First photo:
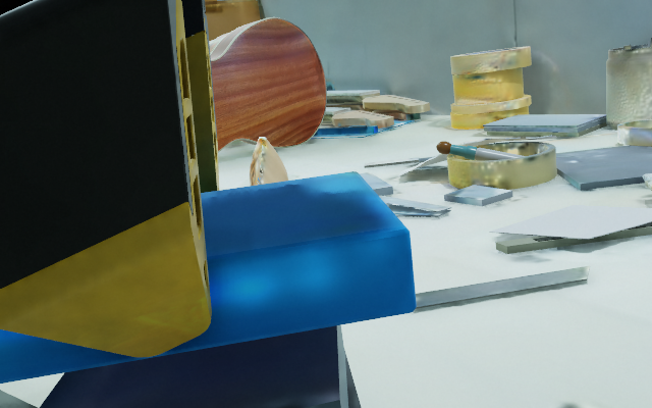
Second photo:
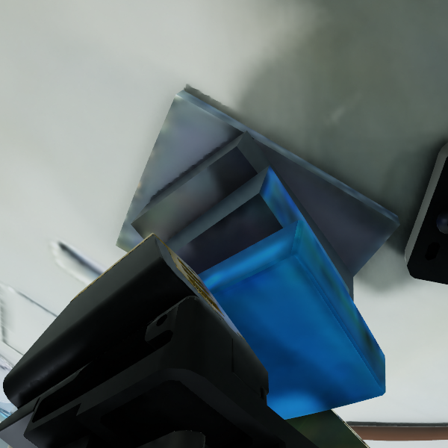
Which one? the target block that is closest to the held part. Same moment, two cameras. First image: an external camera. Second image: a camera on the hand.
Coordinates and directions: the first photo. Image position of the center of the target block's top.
(203, 356)

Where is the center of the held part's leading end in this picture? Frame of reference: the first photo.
(194, 294)

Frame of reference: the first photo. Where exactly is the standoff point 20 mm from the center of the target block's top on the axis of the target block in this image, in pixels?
(188, 279)

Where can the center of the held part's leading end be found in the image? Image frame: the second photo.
(242, 337)

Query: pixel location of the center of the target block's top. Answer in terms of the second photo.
(237, 302)

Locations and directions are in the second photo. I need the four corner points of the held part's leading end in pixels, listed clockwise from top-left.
(109, 315), (300, 217), (395, 352), (207, 404)

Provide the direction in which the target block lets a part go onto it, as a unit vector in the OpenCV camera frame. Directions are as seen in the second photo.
[0.23, -0.51, 0.83]

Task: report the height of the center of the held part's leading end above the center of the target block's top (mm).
13.4

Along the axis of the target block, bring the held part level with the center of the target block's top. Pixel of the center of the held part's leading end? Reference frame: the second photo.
(249, 313)

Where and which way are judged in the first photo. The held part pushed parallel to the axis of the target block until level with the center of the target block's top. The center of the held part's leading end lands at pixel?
(204, 343)

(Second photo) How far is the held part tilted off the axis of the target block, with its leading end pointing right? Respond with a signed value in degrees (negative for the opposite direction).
1

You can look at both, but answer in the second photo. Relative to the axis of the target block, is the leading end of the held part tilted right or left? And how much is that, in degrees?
1° right

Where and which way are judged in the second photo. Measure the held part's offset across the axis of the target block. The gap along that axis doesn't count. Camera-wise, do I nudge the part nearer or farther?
nearer

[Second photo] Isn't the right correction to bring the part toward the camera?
Yes

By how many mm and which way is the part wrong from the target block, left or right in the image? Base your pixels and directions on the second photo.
6.1 mm right

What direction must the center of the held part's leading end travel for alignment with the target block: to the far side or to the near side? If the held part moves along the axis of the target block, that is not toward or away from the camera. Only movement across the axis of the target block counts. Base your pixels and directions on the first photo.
Near side

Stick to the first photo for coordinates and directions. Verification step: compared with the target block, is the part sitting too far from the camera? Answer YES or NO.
YES
